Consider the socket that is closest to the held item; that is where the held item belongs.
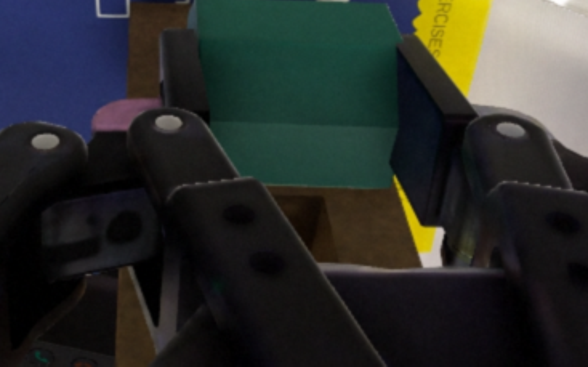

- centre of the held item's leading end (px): [271, 160]
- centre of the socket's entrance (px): [247, 256]
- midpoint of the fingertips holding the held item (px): [282, 70]
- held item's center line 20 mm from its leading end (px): [284, 90]
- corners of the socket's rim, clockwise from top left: [156, 190], [324, 196], [355, 333], [157, 327]
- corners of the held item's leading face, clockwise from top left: [181, 130], [351, 136], [369, 193], [184, 187]
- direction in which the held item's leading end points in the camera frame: [-0.04, 0.82, 0.57]
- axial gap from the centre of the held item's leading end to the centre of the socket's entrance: 22.2 mm
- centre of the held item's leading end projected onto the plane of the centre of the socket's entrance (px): [260, 228]

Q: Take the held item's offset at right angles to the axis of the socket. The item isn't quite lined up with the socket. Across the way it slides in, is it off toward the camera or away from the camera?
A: away

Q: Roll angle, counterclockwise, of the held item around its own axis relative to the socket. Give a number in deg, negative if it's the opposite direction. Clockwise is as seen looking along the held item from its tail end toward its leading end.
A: +1

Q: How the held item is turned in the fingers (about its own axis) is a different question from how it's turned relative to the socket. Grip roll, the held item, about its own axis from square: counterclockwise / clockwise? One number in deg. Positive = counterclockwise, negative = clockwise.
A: 0
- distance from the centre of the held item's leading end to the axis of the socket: 9.5 mm
